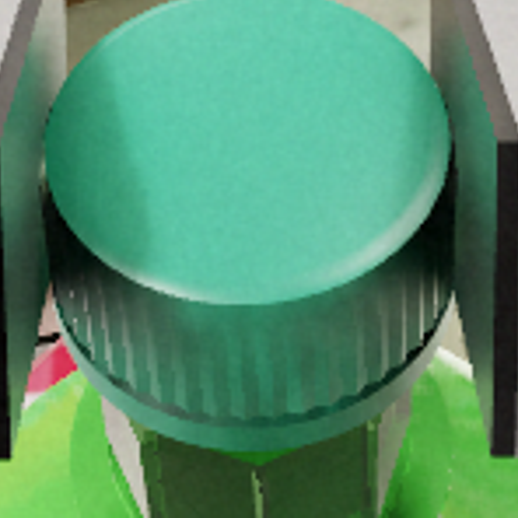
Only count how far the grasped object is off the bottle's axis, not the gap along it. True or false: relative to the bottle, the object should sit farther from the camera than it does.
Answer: True
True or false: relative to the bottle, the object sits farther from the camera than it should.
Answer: False
